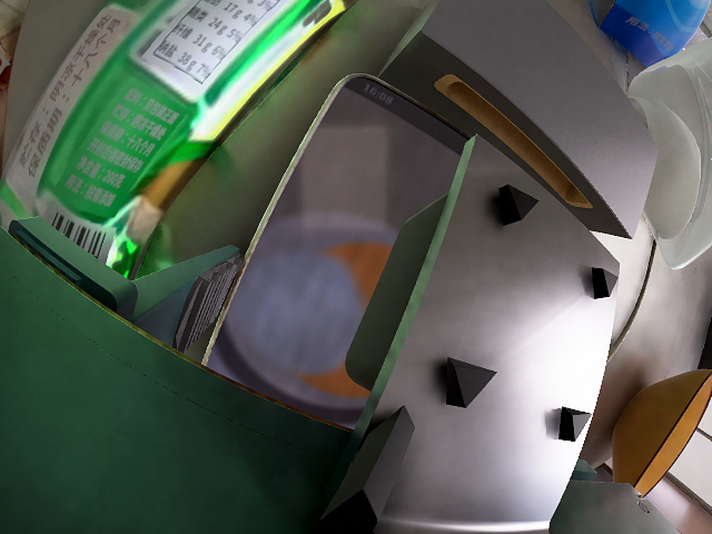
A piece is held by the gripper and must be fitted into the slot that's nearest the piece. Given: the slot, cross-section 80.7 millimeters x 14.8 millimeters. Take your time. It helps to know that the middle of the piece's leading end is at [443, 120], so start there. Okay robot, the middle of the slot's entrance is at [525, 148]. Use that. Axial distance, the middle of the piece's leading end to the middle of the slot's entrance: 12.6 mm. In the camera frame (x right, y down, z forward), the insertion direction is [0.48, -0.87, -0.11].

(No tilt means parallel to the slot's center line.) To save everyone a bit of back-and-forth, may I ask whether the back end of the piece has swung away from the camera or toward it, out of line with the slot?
Away
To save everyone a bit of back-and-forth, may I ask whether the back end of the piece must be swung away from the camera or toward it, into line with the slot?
Toward
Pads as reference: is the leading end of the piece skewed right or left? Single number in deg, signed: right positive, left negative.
-0.2
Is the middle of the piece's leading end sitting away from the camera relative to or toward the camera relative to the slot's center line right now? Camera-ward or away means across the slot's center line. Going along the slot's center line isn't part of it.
Toward
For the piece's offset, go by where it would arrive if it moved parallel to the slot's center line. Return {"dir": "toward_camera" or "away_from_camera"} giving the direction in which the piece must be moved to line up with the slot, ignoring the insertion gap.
{"dir": "away_from_camera"}
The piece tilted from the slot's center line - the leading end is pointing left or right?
Right
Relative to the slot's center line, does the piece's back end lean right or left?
Left
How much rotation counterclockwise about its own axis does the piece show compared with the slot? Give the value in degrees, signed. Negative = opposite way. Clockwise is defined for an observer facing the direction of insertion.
5.7
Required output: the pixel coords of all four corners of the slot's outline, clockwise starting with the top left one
[439, 90], [458, 79], [589, 204], [566, 201]
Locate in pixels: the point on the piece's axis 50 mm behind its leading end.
[374, 240]
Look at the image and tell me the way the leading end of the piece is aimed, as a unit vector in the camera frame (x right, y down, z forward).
[0.49, -0.84, -0.22]
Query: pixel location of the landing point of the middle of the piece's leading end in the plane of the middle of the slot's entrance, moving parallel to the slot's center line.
[458, 94]
